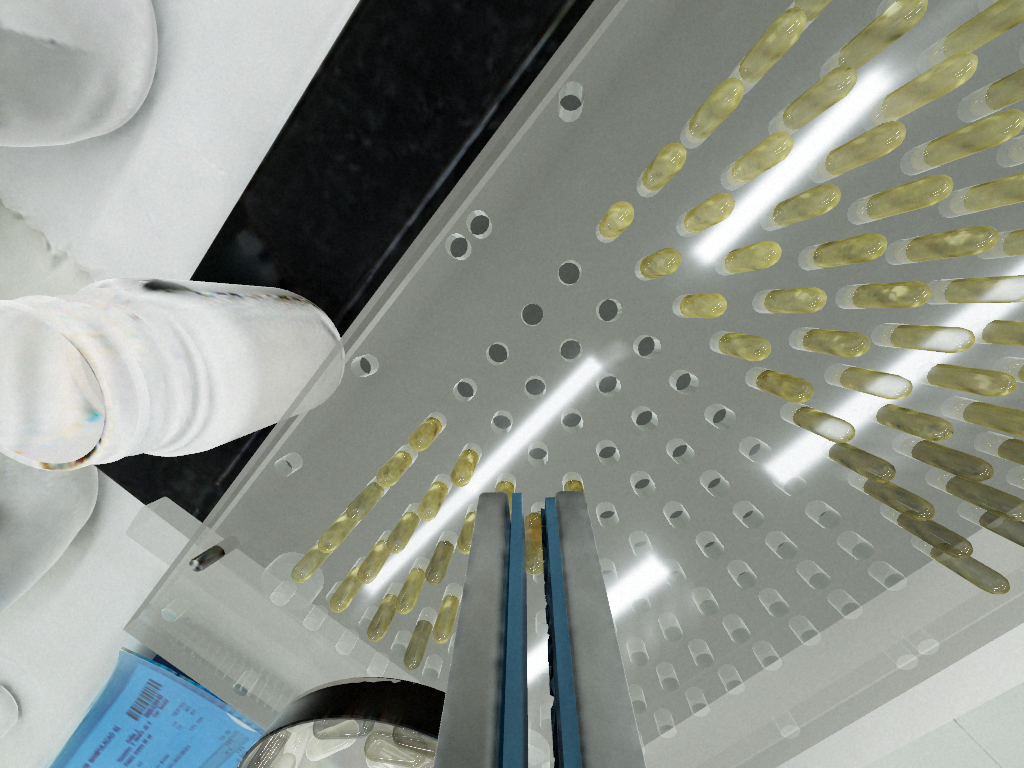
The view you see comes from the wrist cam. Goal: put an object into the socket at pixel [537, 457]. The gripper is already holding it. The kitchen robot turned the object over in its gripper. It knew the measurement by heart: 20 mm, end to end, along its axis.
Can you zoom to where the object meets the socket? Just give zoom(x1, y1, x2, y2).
zoom(400, 350, 620, 570)
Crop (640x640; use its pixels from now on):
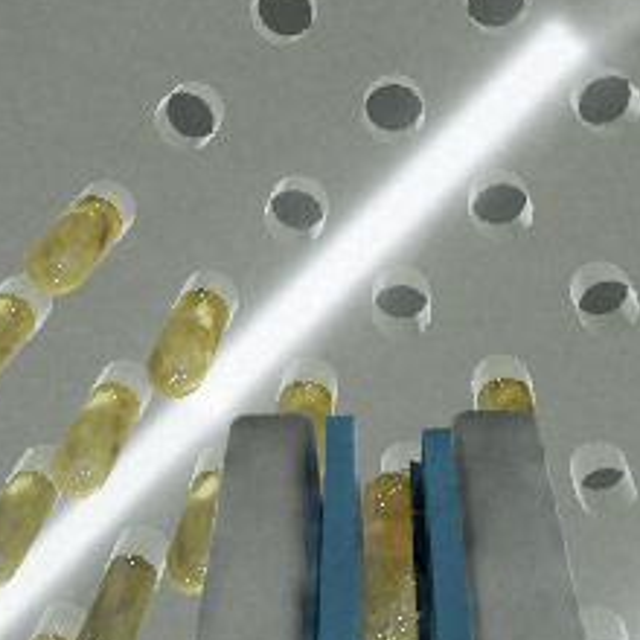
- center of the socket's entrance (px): (400, 312)
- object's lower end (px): (392, 488)
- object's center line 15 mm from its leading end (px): (390, 595)
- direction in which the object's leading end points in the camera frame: [0.08, -0.16, 0.98]
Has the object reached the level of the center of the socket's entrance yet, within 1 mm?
no
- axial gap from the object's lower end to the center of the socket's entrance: 18.8 mm
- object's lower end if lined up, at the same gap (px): (399, 402)
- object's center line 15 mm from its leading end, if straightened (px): (389, 606)
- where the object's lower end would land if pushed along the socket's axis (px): (395, 385)
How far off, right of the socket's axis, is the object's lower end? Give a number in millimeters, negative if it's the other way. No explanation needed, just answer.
-0.4
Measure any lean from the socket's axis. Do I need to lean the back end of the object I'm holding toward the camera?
No.
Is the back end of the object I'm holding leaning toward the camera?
Yes.
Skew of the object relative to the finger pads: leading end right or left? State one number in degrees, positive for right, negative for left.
2
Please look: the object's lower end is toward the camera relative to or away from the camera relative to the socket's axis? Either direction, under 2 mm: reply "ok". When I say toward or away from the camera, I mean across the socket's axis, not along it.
away
